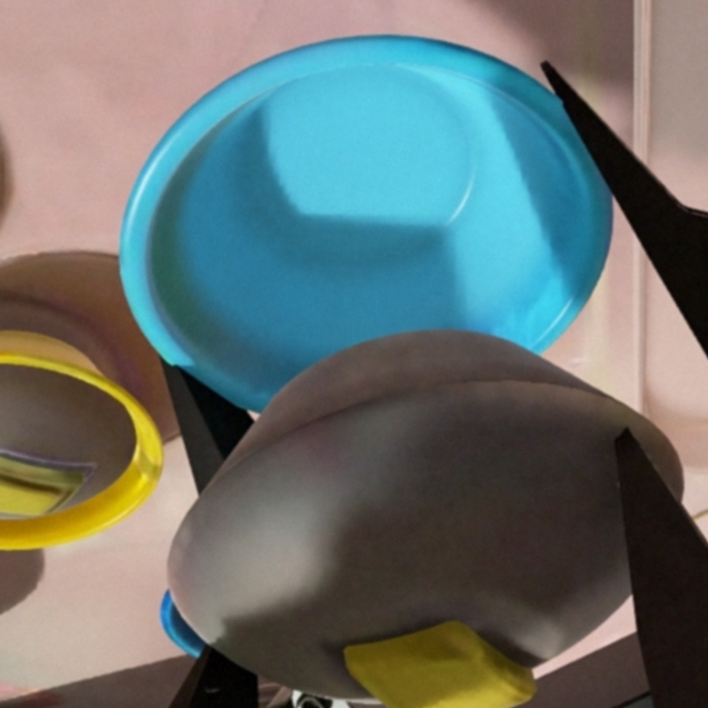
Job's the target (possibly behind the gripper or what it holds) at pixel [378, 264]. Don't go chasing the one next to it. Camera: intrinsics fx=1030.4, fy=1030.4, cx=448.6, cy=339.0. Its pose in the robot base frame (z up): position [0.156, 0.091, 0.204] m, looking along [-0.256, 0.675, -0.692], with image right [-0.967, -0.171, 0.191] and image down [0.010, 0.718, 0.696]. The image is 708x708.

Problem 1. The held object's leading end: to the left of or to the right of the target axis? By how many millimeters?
left, 1 mm
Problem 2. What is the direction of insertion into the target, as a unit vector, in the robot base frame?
[0.00, 0.00, -1.00]
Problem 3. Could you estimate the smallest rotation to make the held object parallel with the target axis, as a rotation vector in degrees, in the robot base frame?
[4, 1, 0]
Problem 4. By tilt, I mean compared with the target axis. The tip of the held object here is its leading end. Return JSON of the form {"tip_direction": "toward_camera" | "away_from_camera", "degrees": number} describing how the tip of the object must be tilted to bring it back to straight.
{"tip_direction": "away_from_camera", "degrees": 4}
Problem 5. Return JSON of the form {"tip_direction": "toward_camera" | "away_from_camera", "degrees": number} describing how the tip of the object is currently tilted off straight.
{"tip_direction": "toward_camera", "degrees": 4}
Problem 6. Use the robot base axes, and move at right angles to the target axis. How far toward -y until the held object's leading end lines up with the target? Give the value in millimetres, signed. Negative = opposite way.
0
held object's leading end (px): (410, 428)
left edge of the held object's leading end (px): (253, 464)
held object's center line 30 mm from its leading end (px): (456, 636)
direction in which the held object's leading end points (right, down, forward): [-0.20, -0.74, 0.64]
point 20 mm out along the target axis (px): (398, 355)
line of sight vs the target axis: 41 degrees
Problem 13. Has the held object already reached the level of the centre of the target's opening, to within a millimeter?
no
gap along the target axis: 34 mm
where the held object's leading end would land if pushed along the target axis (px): (374, 265)
